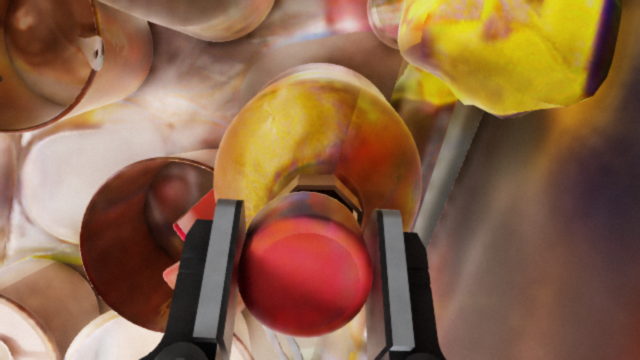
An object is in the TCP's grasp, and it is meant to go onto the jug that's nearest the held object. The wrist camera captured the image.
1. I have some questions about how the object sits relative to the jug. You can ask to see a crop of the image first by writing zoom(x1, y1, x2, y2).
zoom(240, 130, 420, 310)
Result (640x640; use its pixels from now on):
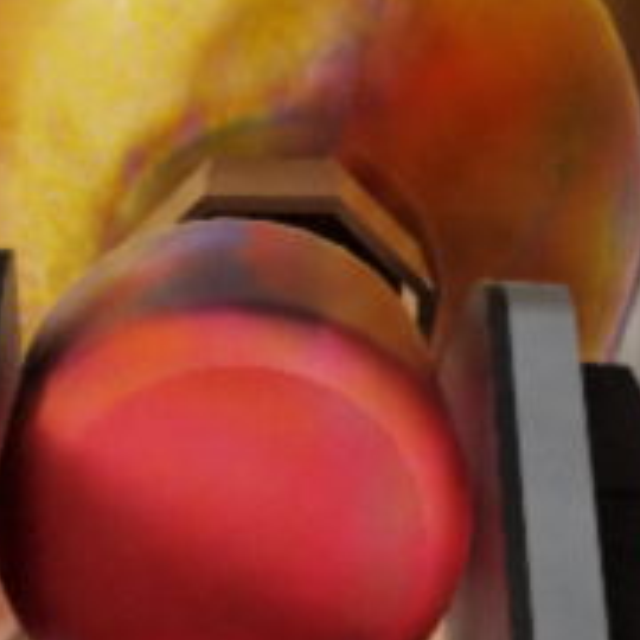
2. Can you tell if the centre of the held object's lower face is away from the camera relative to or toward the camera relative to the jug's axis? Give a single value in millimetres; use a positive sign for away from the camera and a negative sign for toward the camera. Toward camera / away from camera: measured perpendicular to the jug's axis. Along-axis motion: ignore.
+4
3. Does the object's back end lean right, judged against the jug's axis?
yes
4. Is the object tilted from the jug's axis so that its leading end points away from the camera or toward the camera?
toward
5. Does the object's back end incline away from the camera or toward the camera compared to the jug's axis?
away
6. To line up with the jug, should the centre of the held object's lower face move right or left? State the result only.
right
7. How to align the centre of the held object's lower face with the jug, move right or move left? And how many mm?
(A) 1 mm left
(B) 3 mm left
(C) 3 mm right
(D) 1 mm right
C
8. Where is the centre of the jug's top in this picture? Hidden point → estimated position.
(270, 353)
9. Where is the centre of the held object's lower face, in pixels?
(228, 414)
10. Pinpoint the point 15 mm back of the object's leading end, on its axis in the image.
(233, 497)
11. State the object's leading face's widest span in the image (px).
419
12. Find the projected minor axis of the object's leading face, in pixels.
382
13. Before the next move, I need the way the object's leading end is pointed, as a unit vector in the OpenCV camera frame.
[-0.06, -0.29, 0.96]
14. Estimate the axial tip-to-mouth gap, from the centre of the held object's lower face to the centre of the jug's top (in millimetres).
4
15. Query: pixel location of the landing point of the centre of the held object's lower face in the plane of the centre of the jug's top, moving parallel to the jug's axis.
(229, 397)
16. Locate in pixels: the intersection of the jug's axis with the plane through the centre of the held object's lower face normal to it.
(270, 369)
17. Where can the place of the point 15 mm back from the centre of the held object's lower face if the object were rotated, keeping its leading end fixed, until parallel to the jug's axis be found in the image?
(221, 483)
